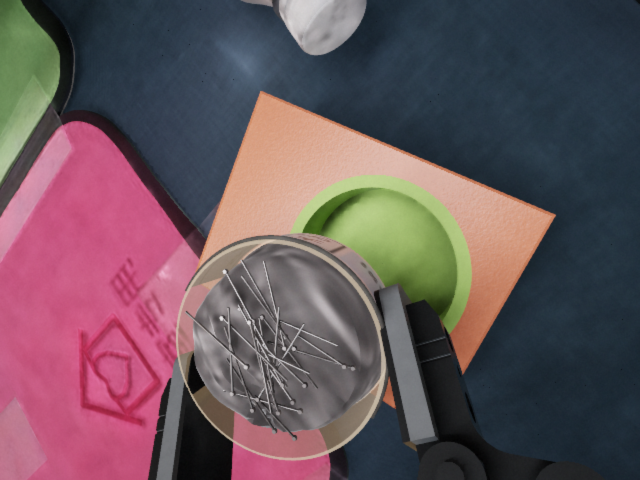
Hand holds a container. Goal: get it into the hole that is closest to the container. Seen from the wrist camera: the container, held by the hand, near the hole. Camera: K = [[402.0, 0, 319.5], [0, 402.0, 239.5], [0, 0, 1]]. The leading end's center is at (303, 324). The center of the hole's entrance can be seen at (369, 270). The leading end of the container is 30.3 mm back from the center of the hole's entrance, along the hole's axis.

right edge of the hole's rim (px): (457, 276)
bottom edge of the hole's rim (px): (368, 351)
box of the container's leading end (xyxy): [221, 233, 396, 413]
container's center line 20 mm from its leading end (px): (279, 345)
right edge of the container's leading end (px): (396, 333)
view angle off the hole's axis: 18 degrees
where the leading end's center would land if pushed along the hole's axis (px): (335, 302)
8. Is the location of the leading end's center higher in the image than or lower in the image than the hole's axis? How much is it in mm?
13 mm lower
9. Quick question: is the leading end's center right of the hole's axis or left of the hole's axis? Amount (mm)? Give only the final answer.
13 mm left
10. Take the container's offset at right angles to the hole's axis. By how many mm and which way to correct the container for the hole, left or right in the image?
13 mm right
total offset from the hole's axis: 19 mm
